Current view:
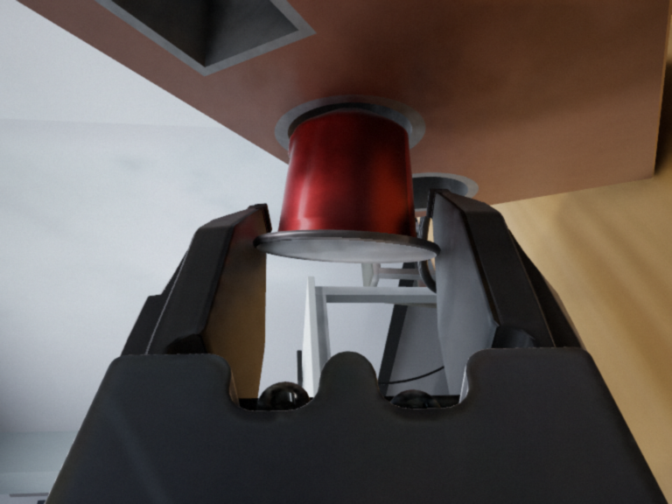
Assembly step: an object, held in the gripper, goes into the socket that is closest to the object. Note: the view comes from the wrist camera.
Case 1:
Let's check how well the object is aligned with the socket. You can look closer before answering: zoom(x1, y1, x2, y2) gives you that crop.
zoom(210, 0, 570, 360)
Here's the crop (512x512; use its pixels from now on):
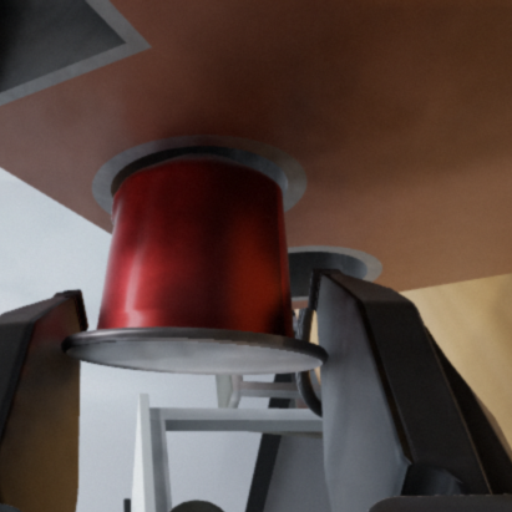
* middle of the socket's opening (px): (199, 191)
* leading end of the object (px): (202, 168)
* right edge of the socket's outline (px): (287, 188)
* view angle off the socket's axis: 64 degrees
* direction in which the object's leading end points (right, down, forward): [0.05, -0.99, 0.13]
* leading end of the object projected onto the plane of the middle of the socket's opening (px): (201, 157)
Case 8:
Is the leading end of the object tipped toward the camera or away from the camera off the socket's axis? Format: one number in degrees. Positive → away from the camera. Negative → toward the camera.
-6
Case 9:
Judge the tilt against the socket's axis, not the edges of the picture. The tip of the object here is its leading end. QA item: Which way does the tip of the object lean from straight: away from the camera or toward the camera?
The tip leans 6° toward the camera.
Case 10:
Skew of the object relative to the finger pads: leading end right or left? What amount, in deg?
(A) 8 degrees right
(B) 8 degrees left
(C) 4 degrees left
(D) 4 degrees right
D
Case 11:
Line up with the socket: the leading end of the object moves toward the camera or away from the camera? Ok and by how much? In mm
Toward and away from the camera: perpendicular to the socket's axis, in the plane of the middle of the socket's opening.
away, 10.9 mm
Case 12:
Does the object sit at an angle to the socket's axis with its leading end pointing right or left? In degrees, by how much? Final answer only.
right, 4 degrees
